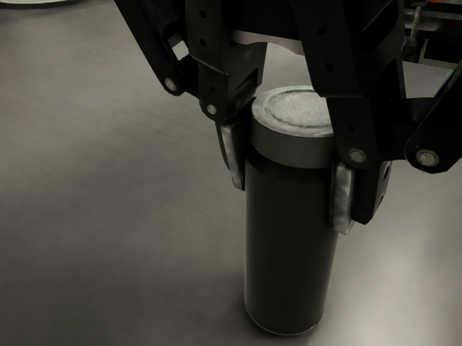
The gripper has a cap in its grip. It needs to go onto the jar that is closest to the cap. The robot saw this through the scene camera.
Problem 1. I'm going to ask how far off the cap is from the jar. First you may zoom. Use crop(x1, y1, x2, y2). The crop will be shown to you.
crop(220, 40, 420, 240)
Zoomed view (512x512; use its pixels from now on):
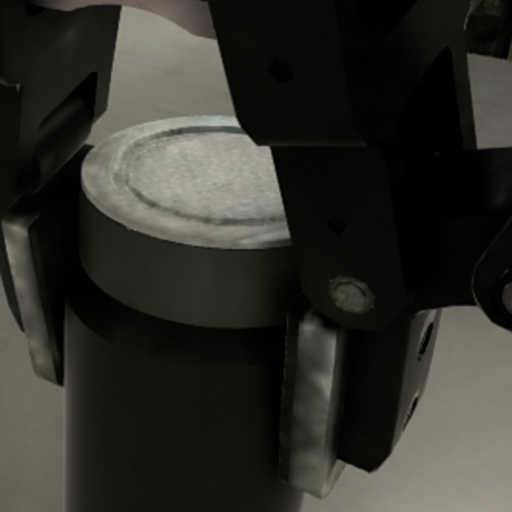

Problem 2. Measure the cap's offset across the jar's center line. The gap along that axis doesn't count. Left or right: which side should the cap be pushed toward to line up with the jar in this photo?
left

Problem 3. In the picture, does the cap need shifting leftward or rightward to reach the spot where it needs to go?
It needs shifting leftward.

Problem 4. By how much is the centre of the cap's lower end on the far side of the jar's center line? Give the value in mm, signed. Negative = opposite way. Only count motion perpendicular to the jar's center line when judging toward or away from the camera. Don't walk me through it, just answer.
3.0

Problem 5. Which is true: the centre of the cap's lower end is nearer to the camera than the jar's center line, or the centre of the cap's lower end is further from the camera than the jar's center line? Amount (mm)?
further, 3.0 mm

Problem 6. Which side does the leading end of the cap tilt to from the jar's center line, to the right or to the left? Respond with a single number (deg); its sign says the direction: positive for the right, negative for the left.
0

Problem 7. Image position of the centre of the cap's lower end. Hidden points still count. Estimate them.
(216, 250)

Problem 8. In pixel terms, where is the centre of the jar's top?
(201, 286)

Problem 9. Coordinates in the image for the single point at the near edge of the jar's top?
(192, 366)

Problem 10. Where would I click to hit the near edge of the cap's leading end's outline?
(209, 327)

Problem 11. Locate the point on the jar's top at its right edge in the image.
(343, 299)

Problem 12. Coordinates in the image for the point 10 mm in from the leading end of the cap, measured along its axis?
(222, 189)

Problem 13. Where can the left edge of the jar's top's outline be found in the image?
(65, 274)

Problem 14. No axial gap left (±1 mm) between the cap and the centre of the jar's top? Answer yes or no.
no

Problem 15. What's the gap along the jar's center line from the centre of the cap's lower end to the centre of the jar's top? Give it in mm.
4.5 mm

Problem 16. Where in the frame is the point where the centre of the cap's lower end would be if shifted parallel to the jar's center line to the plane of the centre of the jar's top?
(214, 277)

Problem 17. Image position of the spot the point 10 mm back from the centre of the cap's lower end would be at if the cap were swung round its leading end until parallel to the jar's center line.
(223, 188)
